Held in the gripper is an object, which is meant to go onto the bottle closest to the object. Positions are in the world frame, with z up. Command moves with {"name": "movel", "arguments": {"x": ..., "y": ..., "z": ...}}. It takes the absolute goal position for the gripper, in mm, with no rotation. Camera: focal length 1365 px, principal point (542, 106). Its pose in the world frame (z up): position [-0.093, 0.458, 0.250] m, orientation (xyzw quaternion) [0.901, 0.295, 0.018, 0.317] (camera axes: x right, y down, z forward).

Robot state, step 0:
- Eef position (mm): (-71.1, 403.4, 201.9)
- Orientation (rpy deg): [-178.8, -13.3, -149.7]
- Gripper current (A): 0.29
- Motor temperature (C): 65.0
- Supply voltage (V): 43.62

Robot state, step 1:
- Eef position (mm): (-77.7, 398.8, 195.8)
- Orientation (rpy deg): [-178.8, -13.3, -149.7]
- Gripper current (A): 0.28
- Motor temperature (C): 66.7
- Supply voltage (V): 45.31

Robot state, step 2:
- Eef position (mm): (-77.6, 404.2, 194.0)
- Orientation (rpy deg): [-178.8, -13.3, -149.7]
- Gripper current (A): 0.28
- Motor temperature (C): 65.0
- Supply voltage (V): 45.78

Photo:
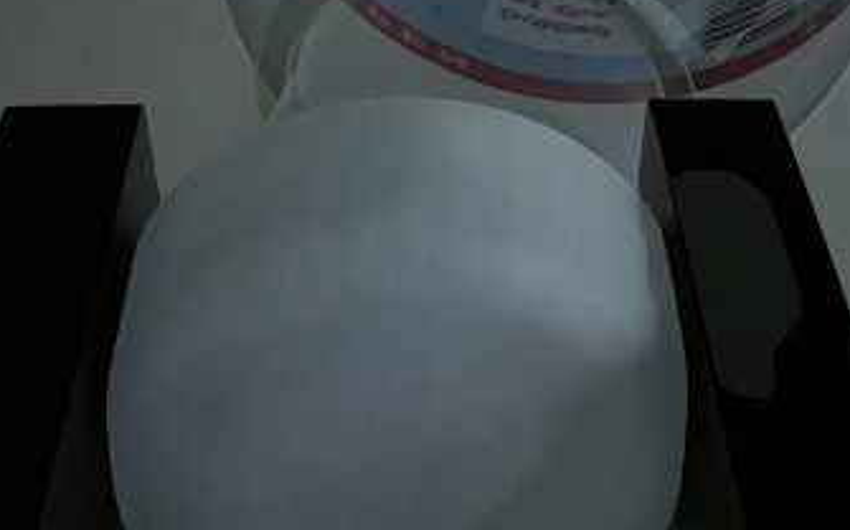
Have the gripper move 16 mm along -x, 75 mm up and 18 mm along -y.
{"name": "movel", "arguments": {"x": -93.6, "y": 386.2, "z": 269.0}}
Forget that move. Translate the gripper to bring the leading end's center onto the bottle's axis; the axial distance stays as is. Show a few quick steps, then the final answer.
Now at (-77.6, 404.2, 194.0)
Move by (0.1, 0.5, 0.0)
x: -77.6 + 0.1 = -77.5
y: 404.2 + 0.5 = 404.7
z: 194.0 + 0.0 = 194.0
So: {"name": "movel", "arguments": {"x": -77.5, "y": 404.7, "z": 194.0}}
